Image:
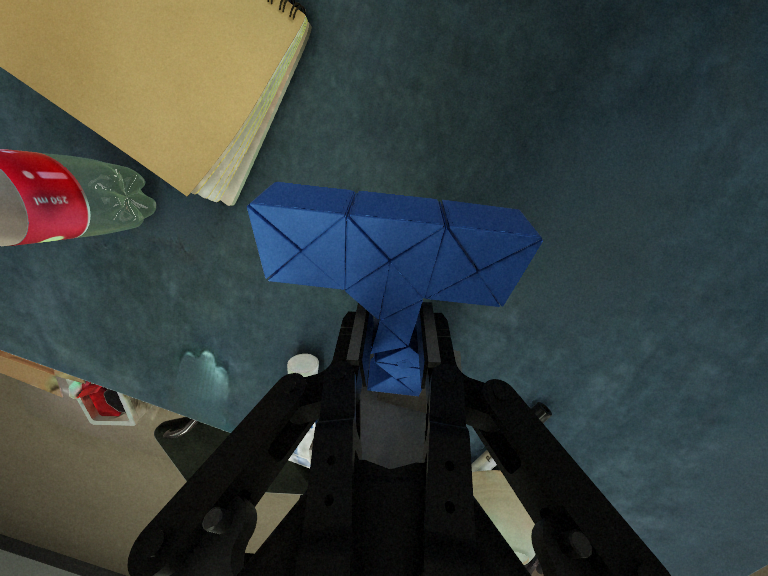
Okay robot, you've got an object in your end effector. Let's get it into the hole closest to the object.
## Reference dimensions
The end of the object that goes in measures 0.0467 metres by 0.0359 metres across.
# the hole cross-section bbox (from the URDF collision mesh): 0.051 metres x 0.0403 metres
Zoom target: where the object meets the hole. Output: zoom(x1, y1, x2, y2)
zoom(230, 160, 580, 510)
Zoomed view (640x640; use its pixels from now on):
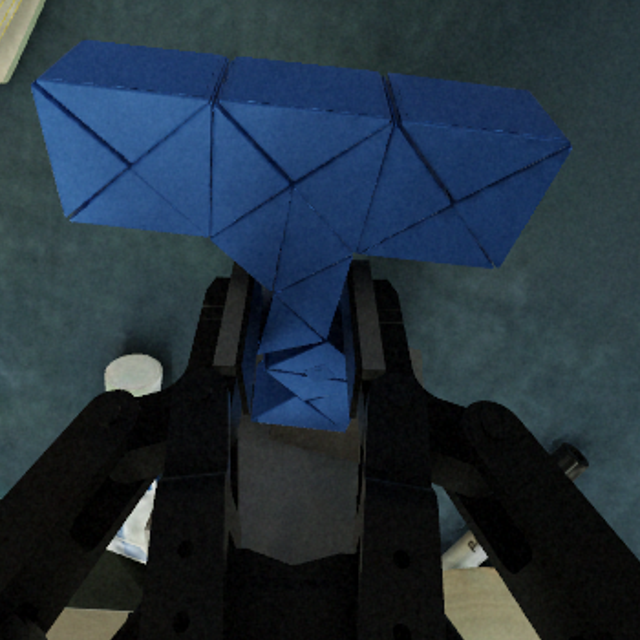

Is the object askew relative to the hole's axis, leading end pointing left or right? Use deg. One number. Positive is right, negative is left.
1

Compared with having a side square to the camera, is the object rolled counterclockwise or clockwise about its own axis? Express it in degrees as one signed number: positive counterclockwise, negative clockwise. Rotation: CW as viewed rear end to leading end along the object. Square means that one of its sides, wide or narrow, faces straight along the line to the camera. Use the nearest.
10

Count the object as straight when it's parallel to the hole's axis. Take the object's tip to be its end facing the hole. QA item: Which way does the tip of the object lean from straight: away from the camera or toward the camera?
The tip leans 6° away from the camera.

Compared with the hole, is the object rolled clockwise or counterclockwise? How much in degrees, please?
8° counterclockwise

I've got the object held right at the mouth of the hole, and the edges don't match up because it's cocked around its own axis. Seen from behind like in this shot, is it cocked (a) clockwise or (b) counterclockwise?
b

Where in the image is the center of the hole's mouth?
(330, 394)

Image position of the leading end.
(302, 370)

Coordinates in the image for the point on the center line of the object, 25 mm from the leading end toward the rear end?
(311, 330)

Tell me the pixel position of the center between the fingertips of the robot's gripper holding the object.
(301, 297)

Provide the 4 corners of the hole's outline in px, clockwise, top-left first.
(291, 335), (380, 356), (379, 468), (267, 439)

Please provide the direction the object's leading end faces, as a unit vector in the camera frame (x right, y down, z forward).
[-0.09, 0.75, 0.66]

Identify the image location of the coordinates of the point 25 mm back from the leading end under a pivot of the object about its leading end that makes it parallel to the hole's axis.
(314, 326)

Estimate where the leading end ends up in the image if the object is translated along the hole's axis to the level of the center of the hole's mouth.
(298, 389)
